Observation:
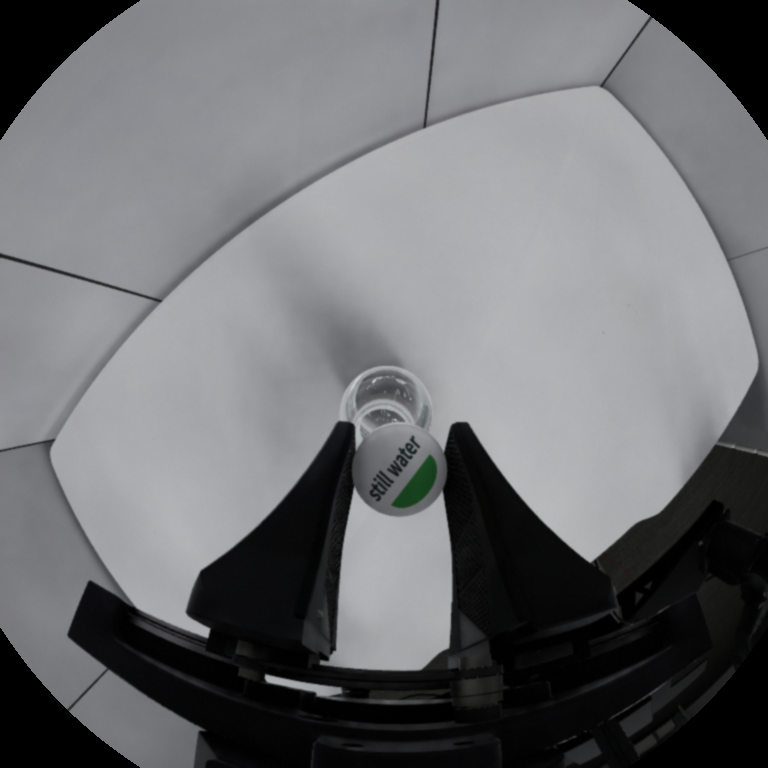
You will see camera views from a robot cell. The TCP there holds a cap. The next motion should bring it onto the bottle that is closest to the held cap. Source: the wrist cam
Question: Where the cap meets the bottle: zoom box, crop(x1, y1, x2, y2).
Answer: crop(320, 380, 470, 530)
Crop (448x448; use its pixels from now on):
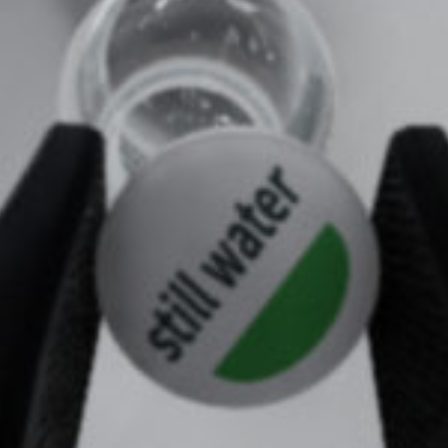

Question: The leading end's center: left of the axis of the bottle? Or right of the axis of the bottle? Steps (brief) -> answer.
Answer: Leading end at (236, 256), bottle at (186, 169)
Gap along the axis ≈ 14.1 mm
Pushed straight on, it lands at (234, 226)
Its miss has a component of 47.6 px right
Scale that way ≈ 7.56 px/mm
Offset = 47.6 / 7.56 = 6.3 mm
Answer: right

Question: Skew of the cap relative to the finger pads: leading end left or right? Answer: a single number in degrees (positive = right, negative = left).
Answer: 0

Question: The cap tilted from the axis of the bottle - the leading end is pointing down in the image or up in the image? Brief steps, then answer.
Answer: Leading end at (236, 256)
10 mm back along its center line: (237, 271)
If it were straight, that would be at (238, 283)
The difference has a component of 11.4 px up in the image
At about 8.7 px/mm, that's 11.4 / 8.7 = 1.3 mm
Its rear end leans asin(1.3 / 10) = 7° that way, so its leading end points down in the image
Answer: down

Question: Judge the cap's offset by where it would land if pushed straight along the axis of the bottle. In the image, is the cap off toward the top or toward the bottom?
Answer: Bottom
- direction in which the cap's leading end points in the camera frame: [0.03, 0.10, 0.99]
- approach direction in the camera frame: [0.03, -0.03, 1.00]
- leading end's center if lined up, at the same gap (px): (182, 193)
